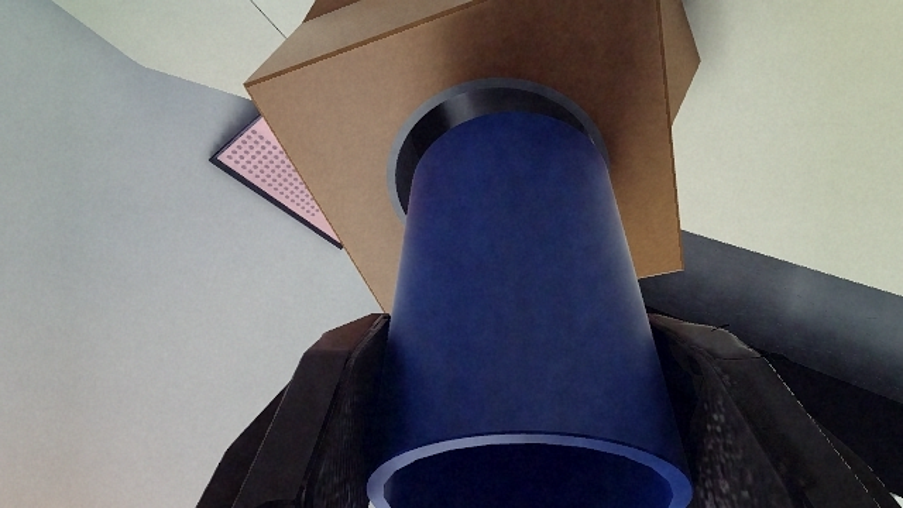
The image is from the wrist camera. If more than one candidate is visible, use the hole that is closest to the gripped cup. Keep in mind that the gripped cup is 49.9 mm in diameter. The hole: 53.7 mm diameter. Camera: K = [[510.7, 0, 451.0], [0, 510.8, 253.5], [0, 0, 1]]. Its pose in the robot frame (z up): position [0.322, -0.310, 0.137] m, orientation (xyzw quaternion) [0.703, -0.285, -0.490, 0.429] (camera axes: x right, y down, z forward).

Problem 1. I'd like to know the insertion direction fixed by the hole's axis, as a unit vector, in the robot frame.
[-0.70, 0.00, -0.71]
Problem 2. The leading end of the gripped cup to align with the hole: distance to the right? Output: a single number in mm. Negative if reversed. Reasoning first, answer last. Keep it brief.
Leading end at [508, 197], hole at [496, 186]
Gap along the axis ≈ 5.1 mm
Pushed straight in, it lands at [508, 186]
Its miss has a component of 12.1 px to the right
Scale that way ≈ 3.8 px/mm
Offset = 12.1 / 3.8 = 3.2 mm
Final answer: -3.2
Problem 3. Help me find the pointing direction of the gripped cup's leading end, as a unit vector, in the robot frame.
[-0.64, 0.08, -0.76]
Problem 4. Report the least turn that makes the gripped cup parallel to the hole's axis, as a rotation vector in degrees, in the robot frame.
[-3, 4, 3]
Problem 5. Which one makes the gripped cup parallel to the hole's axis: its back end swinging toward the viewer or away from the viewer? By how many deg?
6° toward
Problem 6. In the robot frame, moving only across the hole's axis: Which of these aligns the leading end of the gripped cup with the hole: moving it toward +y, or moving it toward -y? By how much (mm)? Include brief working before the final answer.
Move to the right ≈ -3.2 mm, along [0.45, -0.78, -0.44]
Move away from the viewer ≈ -0.2 mm, along [-0.55, -0.63, 0.54]
y: -3.2 × -0.78 + -0.2 × -0.63 = 2.6 mm
Final answer: 2.6 mm +y
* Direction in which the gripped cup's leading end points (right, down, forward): [0.04, -0.72, 0.69]
